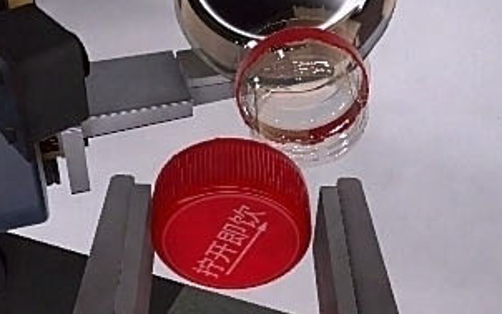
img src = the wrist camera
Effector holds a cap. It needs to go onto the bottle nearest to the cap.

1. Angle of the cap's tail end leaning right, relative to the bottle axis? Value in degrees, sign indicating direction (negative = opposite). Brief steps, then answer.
Leading end at (230, 194)
10 mm back along its center line: (230, 232)
If it were straight, that would be at (231, 232)
The difference has a component of 0.9 px left
At about 5.45 px/mm, that's 0.9 / 5.45 = 0.2 mm
Its tail end leans asin(0.2 / 10) = 1° that way, so its leading end points right
So: -1
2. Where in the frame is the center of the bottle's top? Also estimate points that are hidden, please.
(307, 125)
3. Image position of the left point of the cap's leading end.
(155, 200)
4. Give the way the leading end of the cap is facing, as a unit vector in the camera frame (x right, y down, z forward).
[0.01, -0.62, 0.79]
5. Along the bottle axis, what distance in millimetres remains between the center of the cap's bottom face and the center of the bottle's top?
19.2 mm
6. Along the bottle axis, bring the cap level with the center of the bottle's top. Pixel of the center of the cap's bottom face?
(228, 132)
